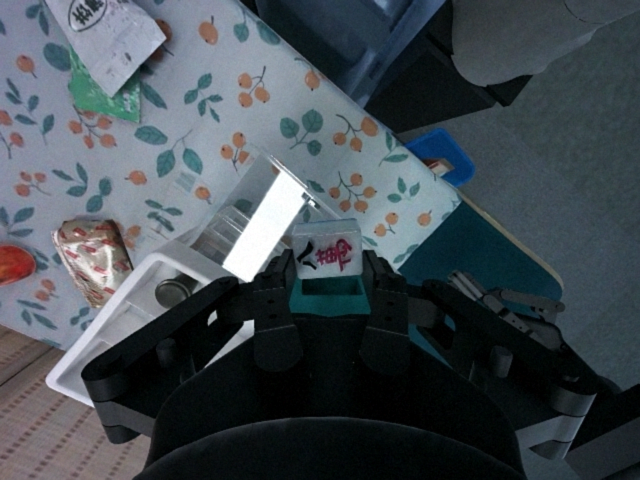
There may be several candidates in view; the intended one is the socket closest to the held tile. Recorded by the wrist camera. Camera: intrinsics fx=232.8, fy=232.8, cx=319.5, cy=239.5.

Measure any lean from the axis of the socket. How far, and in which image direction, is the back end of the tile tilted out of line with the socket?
8° to the left

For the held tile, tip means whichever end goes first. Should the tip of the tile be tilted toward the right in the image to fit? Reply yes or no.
no

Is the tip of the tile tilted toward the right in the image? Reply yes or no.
yes

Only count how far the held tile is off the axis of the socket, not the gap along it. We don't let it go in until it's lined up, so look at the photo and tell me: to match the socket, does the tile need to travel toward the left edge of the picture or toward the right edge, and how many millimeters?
Toward the right edge, 1 mm

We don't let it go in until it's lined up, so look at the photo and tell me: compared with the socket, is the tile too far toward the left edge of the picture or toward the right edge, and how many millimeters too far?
Toward the left edge, 1 mm

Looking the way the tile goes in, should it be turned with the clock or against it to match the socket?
Against it

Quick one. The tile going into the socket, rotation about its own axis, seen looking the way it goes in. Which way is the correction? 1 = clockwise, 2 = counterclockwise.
2

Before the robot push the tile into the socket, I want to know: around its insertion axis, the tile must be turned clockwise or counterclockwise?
Counterclockwise

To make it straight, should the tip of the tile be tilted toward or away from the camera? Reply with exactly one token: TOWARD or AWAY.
TOWARD

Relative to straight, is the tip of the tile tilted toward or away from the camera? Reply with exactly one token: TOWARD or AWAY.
AWAY

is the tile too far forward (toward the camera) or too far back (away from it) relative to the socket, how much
too far forward, 21 mm
